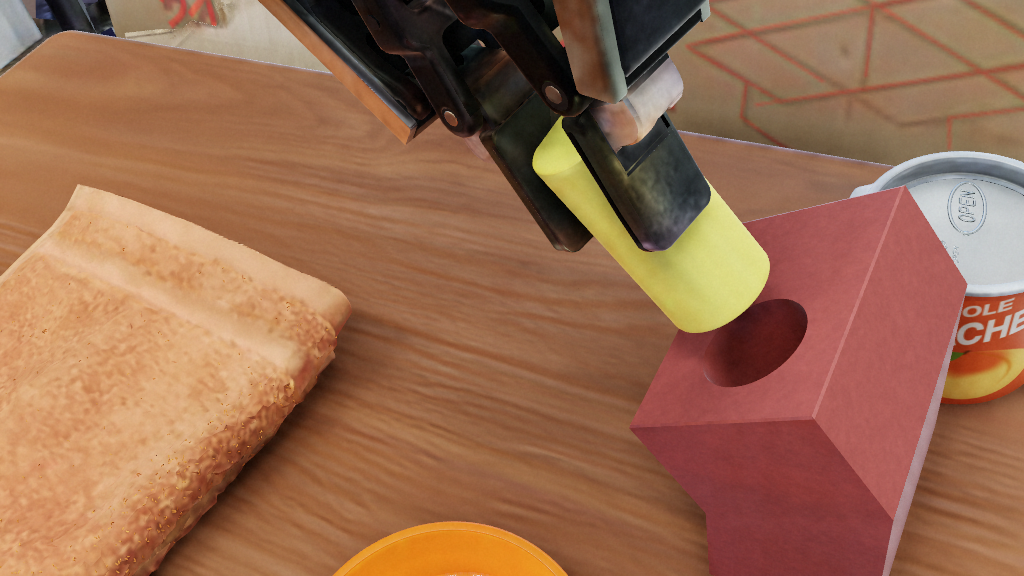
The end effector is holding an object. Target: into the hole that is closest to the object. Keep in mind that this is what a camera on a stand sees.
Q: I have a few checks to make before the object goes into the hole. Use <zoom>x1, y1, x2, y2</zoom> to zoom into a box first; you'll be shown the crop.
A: <zoom>620, 260, 840, 480</zoom>
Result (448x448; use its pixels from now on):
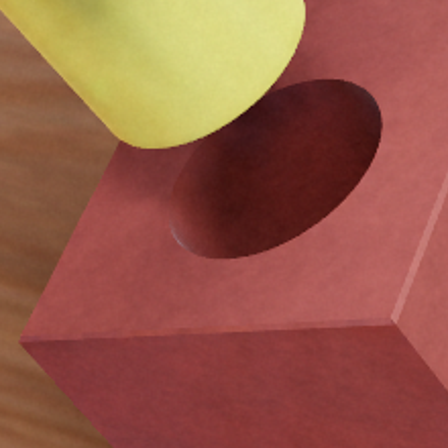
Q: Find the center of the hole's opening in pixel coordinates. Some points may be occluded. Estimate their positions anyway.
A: [272, 166]
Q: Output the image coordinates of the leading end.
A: [202, 58]
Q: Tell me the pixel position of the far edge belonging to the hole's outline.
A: [232, 115]
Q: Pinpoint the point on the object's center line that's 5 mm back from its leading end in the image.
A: [181, 33]
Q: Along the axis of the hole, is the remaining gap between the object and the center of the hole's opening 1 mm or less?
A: no
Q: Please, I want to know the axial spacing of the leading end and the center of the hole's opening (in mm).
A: 17.6 mm
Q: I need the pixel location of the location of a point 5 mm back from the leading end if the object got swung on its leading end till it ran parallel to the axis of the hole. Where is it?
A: [181, 31]
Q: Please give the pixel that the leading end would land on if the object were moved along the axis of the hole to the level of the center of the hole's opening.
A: [274, 150]
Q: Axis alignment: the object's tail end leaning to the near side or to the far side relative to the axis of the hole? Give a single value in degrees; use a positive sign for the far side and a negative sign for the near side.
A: -3
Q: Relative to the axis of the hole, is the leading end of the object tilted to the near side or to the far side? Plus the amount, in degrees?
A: far side, 3 degrees
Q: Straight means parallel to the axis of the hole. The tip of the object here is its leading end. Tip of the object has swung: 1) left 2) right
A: 2
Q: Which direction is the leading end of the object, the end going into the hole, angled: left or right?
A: right
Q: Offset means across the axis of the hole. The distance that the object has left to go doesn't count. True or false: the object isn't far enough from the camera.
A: False
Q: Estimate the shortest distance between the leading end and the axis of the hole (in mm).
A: 3.1 mm
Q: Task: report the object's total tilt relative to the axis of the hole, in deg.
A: 4 degrees
